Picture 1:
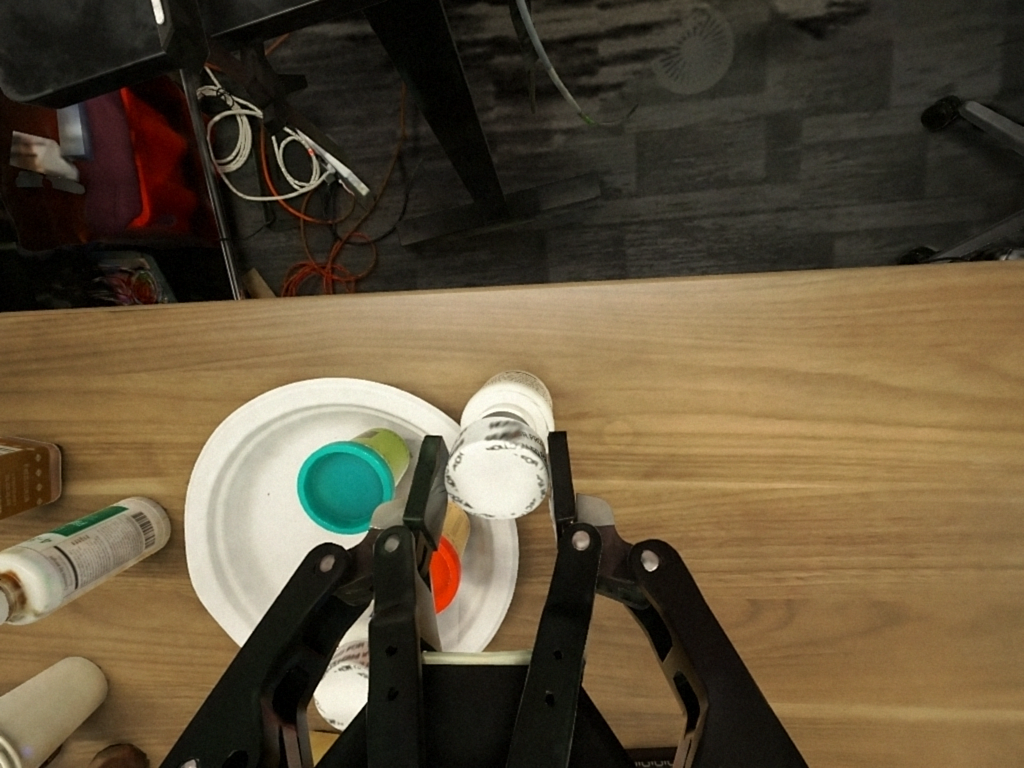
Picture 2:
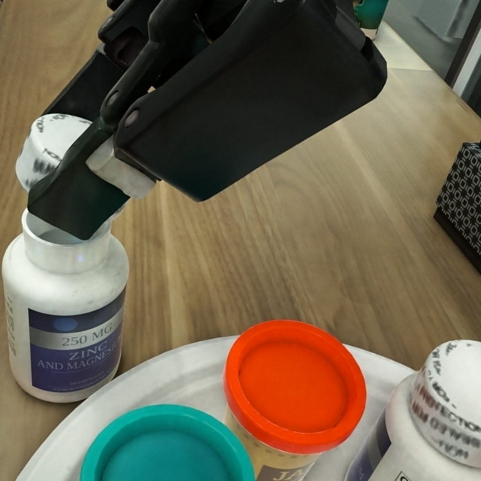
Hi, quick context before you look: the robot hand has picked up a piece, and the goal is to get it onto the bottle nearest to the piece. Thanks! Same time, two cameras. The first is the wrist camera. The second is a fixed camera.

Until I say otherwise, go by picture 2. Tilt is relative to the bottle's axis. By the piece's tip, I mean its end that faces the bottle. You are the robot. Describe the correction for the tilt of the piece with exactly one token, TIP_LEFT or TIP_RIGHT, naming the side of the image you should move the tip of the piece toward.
TIP_RIGHT
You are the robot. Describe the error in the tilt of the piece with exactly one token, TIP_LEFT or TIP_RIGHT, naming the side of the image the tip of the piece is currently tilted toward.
TIP_LEFT
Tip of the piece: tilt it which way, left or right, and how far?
21.3° to the right
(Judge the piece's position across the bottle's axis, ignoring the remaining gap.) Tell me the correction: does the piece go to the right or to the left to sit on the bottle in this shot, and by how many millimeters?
To the left, 1 millimeter
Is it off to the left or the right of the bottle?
right
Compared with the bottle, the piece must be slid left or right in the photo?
Left
